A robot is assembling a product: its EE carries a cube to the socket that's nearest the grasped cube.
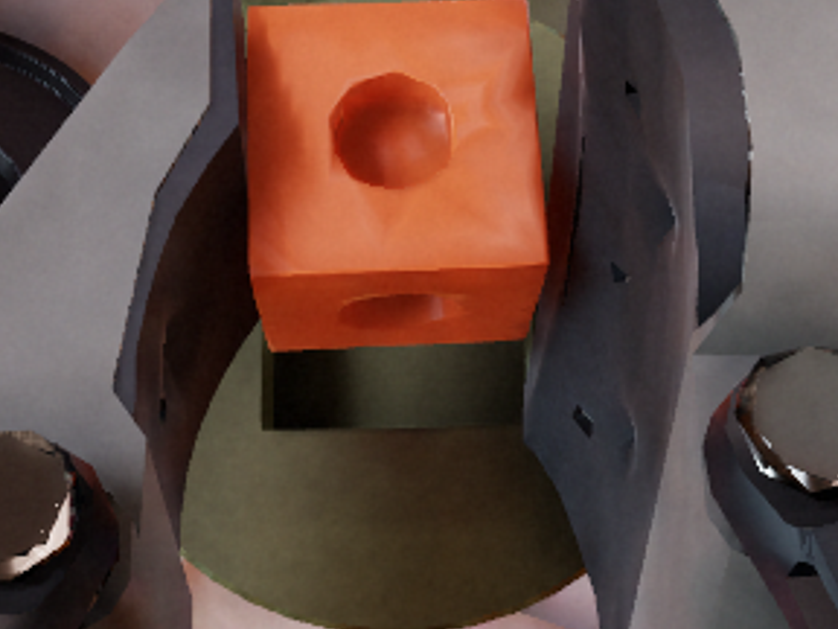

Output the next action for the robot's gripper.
Tilt the cube's tail end 5 deg toward the bottom of the picture, pivoting on its leading end. Shift the cube 0.24 cm toward the bottom of the picture. Then guide it straight in.
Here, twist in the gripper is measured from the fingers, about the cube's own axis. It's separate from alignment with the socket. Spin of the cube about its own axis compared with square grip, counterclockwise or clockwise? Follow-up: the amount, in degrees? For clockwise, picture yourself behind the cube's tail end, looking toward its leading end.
counterclockwise, 1 deg
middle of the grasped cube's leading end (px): (392, 223)
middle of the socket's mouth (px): (396, 290)
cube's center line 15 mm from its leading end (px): (393, 155)
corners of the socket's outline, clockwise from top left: (262, 163), (524, 157), (537, 424), (260, 431)
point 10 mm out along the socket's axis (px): (393, 266)
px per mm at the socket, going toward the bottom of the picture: 11.4
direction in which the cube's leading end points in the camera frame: [-0.02, 0.40, 0.92]
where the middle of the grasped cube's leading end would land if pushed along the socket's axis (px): (396, 264)
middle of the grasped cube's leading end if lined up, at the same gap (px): (392, 253)
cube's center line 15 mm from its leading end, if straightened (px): (387, 172)
